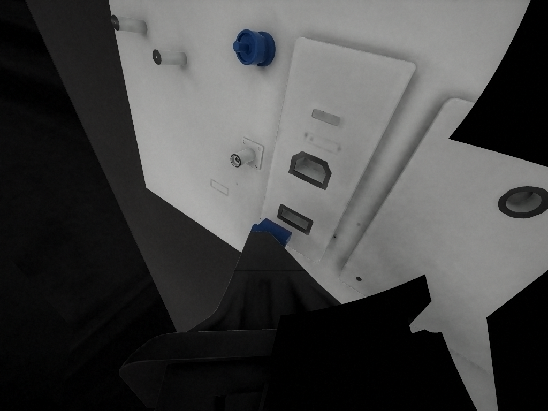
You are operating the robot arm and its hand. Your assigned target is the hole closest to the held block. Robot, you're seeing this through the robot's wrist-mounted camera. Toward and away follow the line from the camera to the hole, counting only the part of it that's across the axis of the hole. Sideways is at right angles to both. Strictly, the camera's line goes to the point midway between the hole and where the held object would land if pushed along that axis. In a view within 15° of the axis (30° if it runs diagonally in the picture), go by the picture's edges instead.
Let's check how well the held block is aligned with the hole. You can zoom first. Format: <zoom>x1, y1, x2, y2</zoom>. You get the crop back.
<zoom>250, 170, 350, 270</zoom>
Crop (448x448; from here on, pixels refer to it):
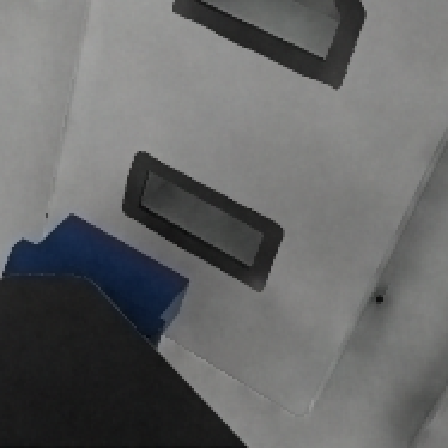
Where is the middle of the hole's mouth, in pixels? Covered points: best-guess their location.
[198, 220]
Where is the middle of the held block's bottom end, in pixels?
[124, 263]
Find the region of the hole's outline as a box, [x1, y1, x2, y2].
[137, 168, 264, 271]
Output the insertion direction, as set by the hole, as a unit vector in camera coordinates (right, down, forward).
[0.54, -0.43, 0.72]
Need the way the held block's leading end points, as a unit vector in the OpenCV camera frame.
[0.51, -0.45, 0.73]
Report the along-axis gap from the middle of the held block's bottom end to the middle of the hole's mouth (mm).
16
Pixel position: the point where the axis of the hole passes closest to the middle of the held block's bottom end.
[141, 278]
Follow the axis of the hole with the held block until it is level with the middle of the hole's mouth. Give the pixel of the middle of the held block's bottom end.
[182, 206]
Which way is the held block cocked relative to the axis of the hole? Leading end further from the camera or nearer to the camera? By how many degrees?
0°
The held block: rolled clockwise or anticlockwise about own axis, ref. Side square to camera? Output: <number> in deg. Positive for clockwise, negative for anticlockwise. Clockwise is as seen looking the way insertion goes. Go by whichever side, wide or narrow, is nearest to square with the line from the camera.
-20
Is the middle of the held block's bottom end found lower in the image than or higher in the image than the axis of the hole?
higher
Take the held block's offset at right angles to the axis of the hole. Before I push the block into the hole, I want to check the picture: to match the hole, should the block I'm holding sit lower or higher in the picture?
lower
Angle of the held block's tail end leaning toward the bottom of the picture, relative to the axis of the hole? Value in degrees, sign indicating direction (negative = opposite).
2
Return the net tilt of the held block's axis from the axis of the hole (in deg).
2
